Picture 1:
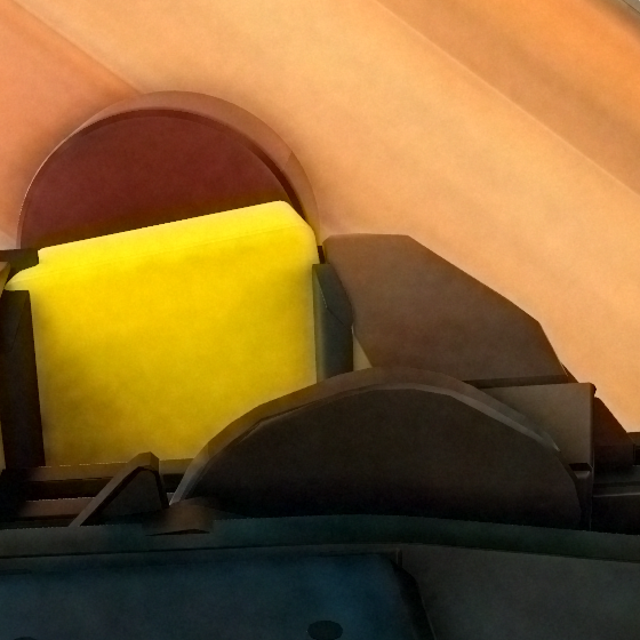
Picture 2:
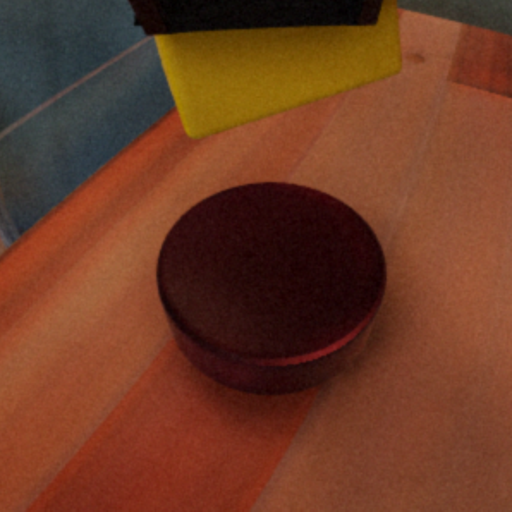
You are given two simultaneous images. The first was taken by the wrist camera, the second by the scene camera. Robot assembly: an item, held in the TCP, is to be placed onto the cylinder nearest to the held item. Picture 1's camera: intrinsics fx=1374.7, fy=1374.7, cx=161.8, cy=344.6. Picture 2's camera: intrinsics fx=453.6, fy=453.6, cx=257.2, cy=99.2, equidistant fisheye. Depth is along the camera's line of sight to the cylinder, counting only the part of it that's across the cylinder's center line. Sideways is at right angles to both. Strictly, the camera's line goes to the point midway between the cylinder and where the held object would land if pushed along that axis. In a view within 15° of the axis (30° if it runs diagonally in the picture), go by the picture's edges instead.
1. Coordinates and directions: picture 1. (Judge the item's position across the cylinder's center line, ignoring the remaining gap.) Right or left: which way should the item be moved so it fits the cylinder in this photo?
left
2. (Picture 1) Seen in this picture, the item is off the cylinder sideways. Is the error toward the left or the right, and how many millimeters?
Toward the right, 8 mm
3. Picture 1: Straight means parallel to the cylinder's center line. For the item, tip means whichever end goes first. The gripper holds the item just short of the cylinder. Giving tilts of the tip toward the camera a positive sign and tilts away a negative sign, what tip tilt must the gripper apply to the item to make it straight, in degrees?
+12.8°
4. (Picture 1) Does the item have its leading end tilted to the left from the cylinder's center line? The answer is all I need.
yes
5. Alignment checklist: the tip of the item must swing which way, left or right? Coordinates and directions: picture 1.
right
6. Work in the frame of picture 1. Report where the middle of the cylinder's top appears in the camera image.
(160, 261)
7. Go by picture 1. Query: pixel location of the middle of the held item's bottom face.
(185, 346)
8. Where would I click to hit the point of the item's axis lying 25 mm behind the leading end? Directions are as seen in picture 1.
(185, 392)
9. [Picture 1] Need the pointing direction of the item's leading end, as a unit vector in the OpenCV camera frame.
[0.02, -0.18, 0.98]
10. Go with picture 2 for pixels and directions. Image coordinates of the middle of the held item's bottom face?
(267, 70)
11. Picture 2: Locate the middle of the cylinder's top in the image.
(271, 257)
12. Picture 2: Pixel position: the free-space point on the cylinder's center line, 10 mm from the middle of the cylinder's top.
(272, 220)
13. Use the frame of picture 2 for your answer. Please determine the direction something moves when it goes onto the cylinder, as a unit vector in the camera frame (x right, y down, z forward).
[0.01, 0.84, 0.55]
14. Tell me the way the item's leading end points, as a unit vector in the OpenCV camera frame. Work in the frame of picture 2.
[0.19, 0.89, 0.42]
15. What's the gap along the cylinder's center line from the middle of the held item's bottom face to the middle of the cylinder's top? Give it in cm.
3.3 cm
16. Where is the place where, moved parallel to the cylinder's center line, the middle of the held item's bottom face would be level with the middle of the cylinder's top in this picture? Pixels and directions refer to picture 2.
(267, 220)
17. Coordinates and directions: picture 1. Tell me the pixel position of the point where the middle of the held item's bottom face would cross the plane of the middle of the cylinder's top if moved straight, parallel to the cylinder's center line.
(223, 265)
